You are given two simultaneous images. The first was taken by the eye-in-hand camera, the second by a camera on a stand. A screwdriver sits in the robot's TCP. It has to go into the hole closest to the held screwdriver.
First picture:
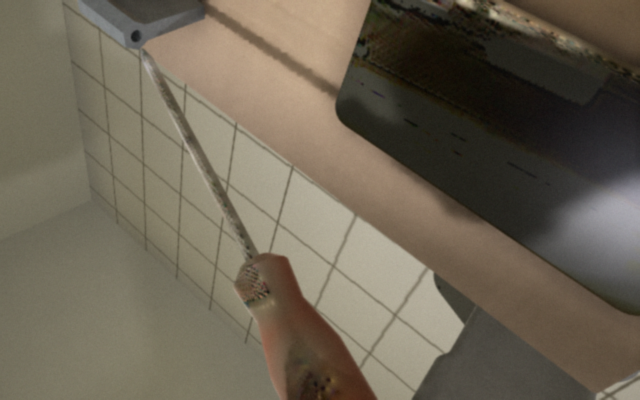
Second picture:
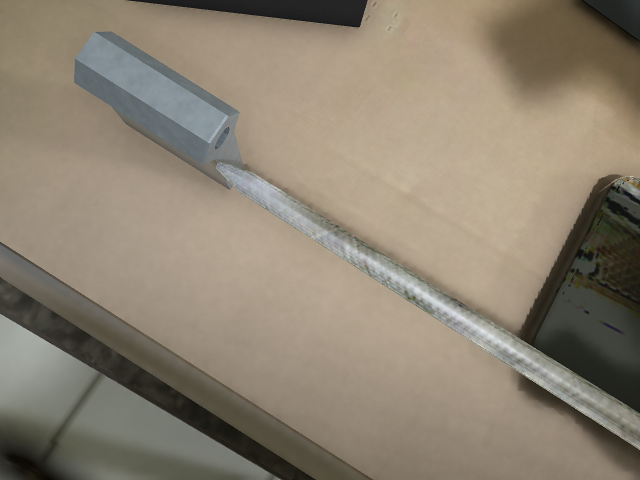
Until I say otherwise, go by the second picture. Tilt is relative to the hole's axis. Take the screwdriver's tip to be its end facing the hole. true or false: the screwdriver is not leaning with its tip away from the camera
false
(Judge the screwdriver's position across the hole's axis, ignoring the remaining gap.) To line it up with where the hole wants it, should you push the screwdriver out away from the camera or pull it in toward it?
Push out
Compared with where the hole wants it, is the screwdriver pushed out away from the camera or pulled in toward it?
Pulled in
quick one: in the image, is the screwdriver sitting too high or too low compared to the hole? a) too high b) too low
b
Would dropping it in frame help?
No
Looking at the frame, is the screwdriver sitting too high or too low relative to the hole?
Too low
